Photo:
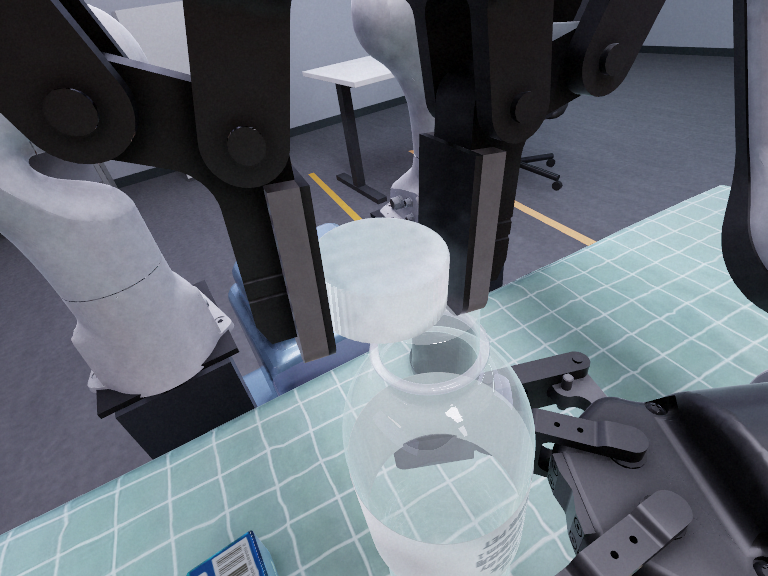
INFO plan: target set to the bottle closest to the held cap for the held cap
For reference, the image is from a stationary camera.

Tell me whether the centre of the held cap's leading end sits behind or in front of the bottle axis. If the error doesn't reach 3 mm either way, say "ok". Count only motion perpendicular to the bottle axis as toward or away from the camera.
ok

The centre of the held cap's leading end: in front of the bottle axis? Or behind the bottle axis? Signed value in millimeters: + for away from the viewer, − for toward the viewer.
-0.5

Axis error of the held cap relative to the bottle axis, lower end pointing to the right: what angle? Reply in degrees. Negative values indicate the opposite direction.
-6

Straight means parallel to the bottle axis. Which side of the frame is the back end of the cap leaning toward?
Right
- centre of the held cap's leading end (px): x=381, y=298
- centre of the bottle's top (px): x=424, y=305
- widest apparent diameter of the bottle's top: 110 px
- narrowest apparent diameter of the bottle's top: 70 px
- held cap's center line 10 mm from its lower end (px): x=380, y=262
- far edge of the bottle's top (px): x=418, y=273
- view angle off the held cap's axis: 51°
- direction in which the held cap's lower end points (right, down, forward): [0.03, 0.79, 0.61]
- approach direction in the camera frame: [0.12, 0.79, 0.60]
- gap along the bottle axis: 4.2 mm
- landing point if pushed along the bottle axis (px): x=383, y=311
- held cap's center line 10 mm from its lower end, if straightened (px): x=375, y=263
